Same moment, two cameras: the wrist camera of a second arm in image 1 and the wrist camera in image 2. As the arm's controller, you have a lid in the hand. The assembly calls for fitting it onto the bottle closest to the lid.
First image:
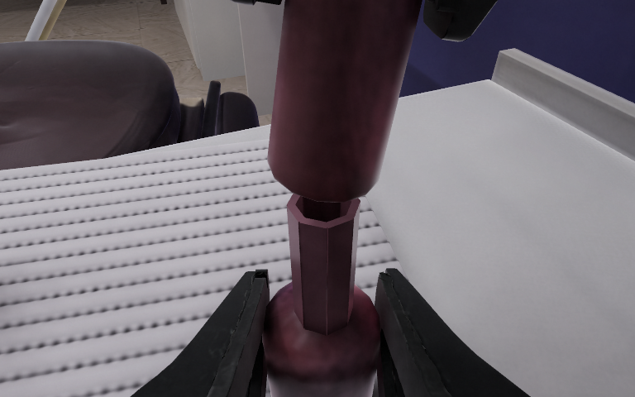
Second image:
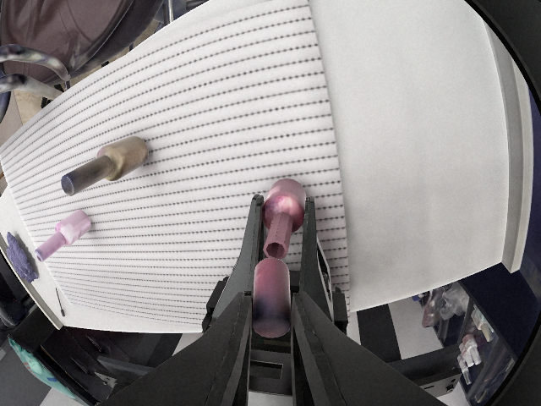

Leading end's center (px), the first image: (322, 170)
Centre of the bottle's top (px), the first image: (323, 202)
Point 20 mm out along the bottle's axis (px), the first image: (325, 91)
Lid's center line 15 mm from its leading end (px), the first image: (340, 68)
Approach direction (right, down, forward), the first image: [0.00, 0.77, 0.64]
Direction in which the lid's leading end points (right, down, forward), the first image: [-0.14, 0.78, 0.60]
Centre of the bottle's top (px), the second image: (275, 250)
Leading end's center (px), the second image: (271, 271)
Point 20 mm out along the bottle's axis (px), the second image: (269, 277)
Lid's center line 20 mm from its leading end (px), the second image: (271, 301)
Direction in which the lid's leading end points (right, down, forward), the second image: [0.01, -0.39, 0.92]
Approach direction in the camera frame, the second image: [0.14, -0.42, 0.90]
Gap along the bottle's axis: 10.2 mm
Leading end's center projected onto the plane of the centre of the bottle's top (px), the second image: (274, 258)
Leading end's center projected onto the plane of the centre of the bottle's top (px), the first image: (322, 222)

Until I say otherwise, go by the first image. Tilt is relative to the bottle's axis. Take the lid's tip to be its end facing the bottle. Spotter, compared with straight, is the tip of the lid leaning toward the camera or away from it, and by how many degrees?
Toward the camera, 2°

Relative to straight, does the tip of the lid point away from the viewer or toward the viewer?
toward

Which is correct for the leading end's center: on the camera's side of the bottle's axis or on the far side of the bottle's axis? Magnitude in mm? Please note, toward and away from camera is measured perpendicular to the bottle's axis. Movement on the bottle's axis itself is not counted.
4.8 mm to the camera's side

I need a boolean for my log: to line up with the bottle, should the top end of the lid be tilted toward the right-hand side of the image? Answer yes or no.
no

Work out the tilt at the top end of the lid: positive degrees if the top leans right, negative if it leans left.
+8°

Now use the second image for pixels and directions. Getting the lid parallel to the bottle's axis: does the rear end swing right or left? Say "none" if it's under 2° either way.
Left

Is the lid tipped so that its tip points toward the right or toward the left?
Its tip points toward the left.
